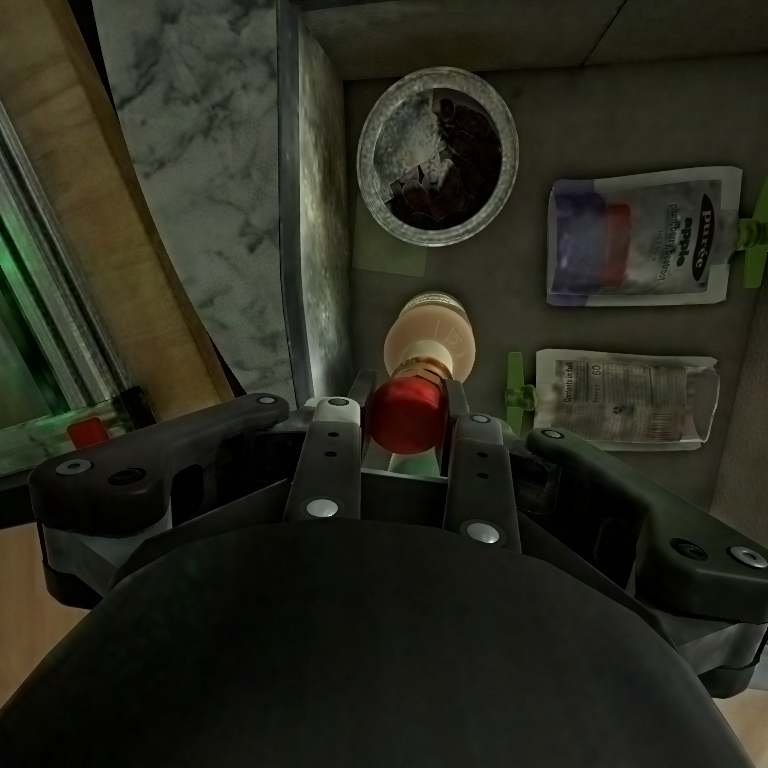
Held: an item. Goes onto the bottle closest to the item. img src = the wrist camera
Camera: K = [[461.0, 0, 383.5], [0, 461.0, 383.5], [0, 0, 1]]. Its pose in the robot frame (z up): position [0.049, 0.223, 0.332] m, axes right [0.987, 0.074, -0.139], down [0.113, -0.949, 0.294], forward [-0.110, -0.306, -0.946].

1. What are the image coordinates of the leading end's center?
(407, 406)

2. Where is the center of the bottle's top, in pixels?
(415, 403)

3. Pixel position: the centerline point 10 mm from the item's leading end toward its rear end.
(404, 422)

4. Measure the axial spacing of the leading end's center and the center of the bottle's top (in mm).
4.9

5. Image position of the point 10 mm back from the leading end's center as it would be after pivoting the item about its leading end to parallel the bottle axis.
(404, 416)

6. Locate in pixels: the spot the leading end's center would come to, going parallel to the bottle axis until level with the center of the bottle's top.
(408, 401)

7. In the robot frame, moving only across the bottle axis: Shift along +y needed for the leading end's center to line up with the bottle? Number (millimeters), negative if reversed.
-0.3

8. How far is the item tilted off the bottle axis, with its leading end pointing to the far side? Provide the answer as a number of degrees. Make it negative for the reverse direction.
-13

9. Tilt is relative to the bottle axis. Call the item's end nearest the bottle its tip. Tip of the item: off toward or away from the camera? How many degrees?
Toward, 13°

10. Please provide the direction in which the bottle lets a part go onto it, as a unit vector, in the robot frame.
[0.00, 0.00, -1.00]

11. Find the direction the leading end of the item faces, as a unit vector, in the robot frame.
[-0.02, 0.23, -0.97]

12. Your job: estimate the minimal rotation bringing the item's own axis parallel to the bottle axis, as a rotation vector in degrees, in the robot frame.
[-14, -1, 0]

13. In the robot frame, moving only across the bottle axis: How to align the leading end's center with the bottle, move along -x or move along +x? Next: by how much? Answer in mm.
2.6 mm +x
